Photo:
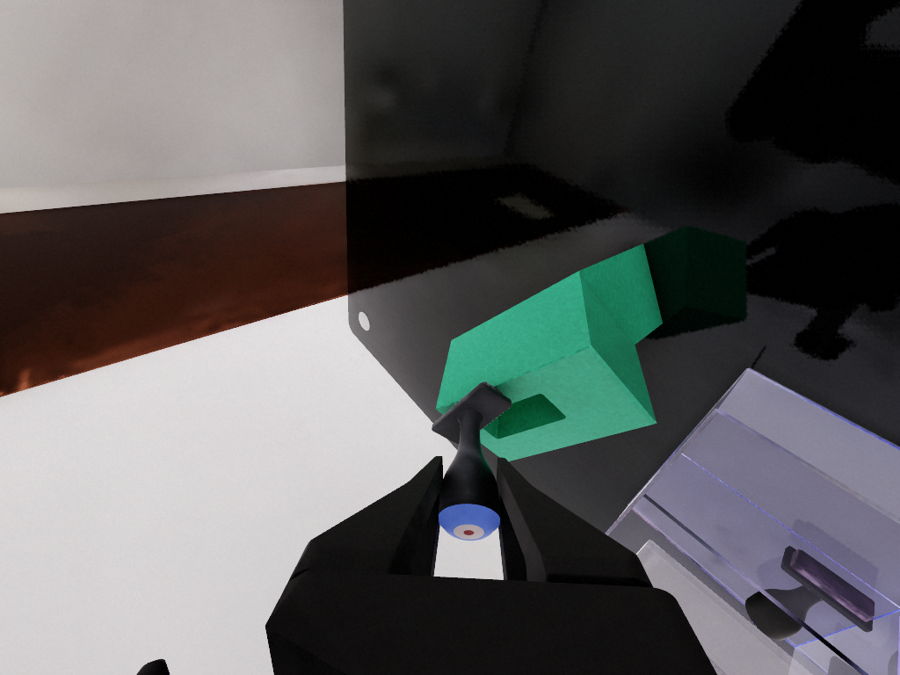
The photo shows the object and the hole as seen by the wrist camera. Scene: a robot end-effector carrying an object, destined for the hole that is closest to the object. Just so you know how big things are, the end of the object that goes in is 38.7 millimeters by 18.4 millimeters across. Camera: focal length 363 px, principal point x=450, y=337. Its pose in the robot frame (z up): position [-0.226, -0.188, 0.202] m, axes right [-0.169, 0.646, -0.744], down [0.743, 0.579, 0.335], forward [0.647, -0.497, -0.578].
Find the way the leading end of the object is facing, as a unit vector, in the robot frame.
[0.07, -0.71, -0.70]

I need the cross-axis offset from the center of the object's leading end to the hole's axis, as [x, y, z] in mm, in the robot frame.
[7.7, 18.9, -16.9]

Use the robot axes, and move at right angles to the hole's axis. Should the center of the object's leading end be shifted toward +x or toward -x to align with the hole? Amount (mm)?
+x, 7.7 mm

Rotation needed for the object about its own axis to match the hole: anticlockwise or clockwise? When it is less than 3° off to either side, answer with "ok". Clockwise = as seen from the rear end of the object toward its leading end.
clockwise

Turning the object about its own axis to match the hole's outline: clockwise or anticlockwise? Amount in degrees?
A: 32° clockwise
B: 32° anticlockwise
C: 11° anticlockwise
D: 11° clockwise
D

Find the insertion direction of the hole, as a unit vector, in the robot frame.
[-0.08, -0.65, -0.76]

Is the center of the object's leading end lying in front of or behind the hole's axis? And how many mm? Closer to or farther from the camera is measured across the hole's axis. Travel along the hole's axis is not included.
in front, 12.4 mm

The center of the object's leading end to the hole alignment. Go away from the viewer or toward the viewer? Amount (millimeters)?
away, 12.4 mm

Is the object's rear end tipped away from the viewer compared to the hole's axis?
no

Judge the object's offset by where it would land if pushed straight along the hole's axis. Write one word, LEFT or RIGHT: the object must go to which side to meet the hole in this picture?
RIGHT

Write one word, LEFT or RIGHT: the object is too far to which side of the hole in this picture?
LEFT

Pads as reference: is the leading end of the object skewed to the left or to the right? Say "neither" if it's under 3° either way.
neither

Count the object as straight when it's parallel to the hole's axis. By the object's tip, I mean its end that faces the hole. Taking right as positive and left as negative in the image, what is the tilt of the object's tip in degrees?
-6°
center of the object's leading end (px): x=470, y=404
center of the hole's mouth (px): x=517, y=418
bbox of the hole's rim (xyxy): [470, 392, 567, 439]
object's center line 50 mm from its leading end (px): x=469, y=504
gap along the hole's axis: 3.9 mm
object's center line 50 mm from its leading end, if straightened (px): x=454, y=510
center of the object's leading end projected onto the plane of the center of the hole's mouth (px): x=471, y=398
